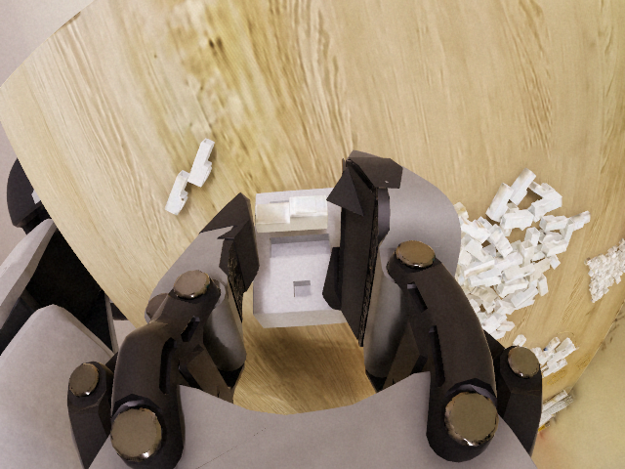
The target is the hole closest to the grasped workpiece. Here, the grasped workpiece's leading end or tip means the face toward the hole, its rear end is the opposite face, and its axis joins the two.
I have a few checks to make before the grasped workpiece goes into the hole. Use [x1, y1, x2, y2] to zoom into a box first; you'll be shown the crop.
[240, 150, 390, 300]
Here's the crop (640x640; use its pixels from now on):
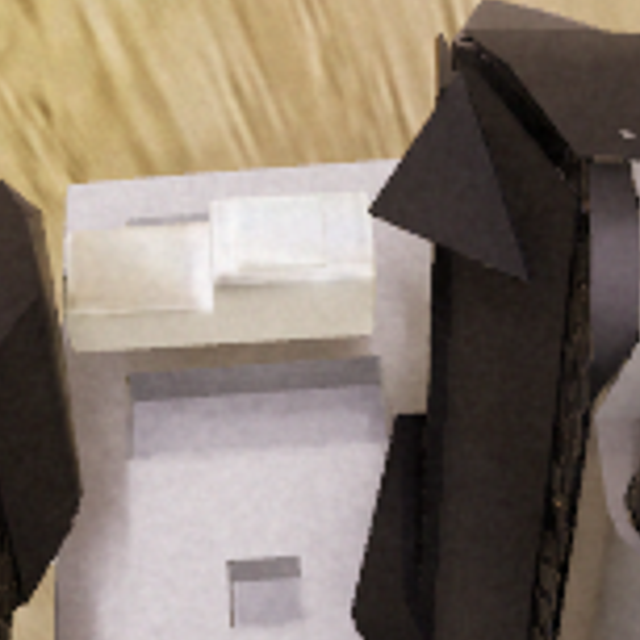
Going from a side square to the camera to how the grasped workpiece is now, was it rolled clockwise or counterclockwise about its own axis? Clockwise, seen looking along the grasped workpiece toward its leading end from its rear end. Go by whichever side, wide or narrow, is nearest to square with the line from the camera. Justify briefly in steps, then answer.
Across its leading end, its midline runs from (75, 311) to (369, 293)
Square to the camera, that would run from (75, 319) to (367, 285)
So it's rolled about 4° clockwise
=> clockwise
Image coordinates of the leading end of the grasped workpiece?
(221, 302)
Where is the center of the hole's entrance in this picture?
(255, 406)
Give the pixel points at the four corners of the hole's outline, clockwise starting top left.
(124, 374), (381, 355), (391, 440), (124, 459)
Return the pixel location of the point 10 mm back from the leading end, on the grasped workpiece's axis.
(213, 234)
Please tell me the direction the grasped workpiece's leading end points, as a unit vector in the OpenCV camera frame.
[0.01, 0.51, 0.86]
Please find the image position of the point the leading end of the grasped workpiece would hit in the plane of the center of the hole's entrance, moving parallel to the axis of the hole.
(240, 416)
